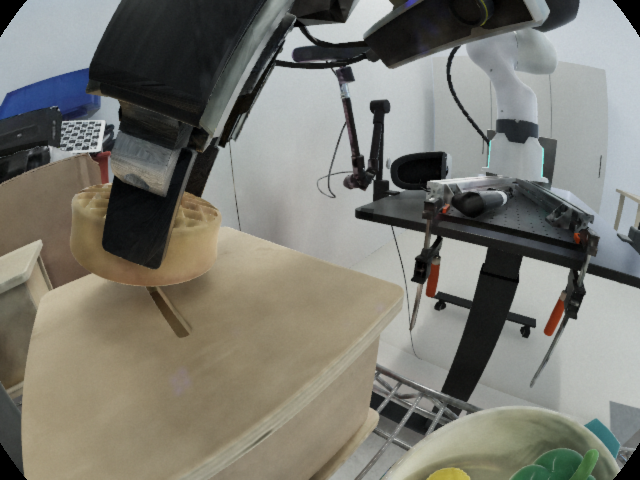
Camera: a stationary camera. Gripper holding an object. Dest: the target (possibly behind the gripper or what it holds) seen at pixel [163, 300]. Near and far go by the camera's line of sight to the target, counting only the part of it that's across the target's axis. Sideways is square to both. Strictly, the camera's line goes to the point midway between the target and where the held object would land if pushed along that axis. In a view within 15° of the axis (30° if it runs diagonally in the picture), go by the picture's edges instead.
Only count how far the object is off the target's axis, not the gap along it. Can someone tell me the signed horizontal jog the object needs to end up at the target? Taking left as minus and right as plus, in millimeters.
+1.1 mm
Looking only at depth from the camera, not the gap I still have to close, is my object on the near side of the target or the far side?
It's on the far side.
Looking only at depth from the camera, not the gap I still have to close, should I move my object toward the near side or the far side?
Toward the near side.
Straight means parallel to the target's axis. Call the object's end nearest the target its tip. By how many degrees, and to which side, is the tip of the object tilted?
19° to the left
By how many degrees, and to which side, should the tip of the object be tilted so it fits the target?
19° to the right
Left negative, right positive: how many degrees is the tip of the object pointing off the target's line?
-19°
